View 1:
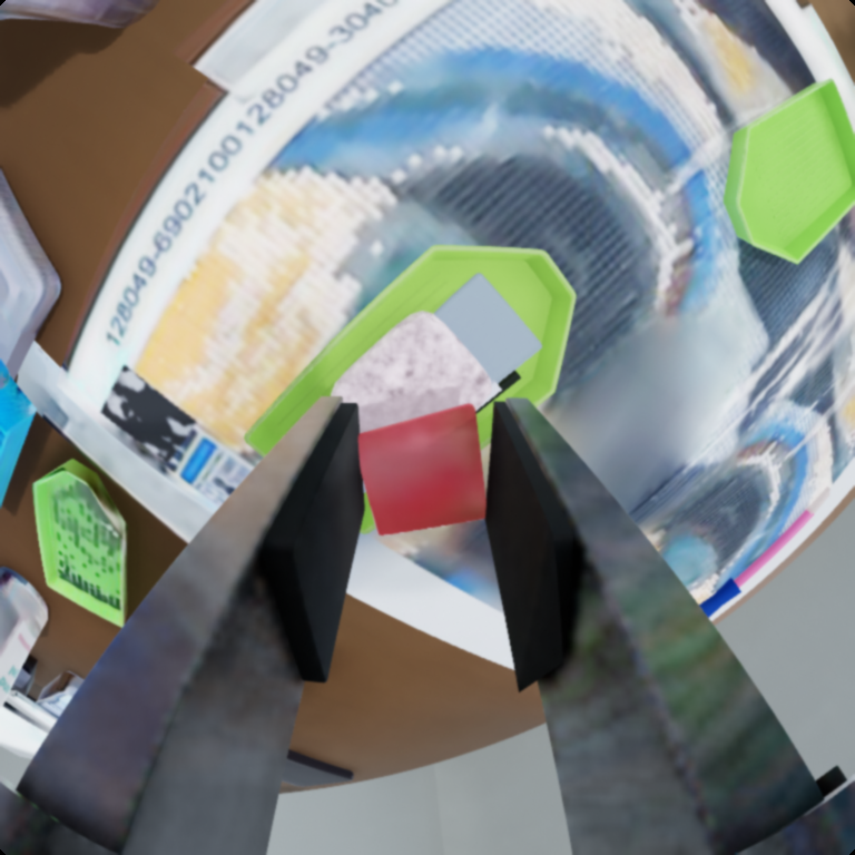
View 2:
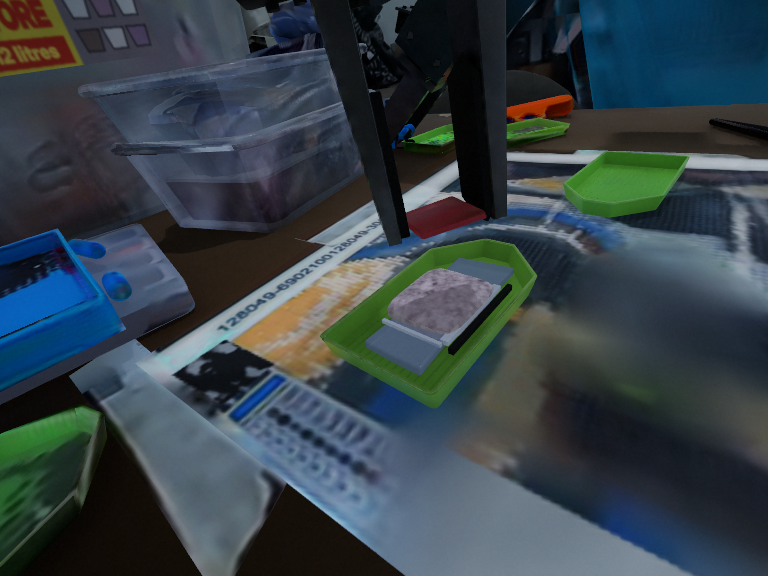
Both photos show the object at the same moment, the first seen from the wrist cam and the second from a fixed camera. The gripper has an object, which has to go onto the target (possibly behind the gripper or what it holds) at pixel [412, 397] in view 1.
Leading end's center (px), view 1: [422, 471]
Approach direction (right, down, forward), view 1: [-0.08, -0.46, 0.88]
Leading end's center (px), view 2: [439, 218]
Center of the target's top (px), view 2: [440, 292]
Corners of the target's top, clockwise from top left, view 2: [385, 303], [434, 264], [495, 281], [449, 328]
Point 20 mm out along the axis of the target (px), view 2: [438, 245]
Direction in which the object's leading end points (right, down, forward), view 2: [0.21, 0.85, 0.48]
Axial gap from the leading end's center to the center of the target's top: 31 mm
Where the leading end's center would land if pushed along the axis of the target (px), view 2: [443, 295]
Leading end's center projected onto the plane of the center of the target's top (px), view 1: [413, 404]
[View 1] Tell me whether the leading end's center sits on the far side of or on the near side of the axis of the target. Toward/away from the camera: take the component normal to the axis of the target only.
Far side
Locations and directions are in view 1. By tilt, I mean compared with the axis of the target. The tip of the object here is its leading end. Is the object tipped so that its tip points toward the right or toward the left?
Its tip points toward the right.
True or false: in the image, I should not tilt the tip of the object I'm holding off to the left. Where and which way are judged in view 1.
False
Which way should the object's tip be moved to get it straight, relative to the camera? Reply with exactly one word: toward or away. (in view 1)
toward
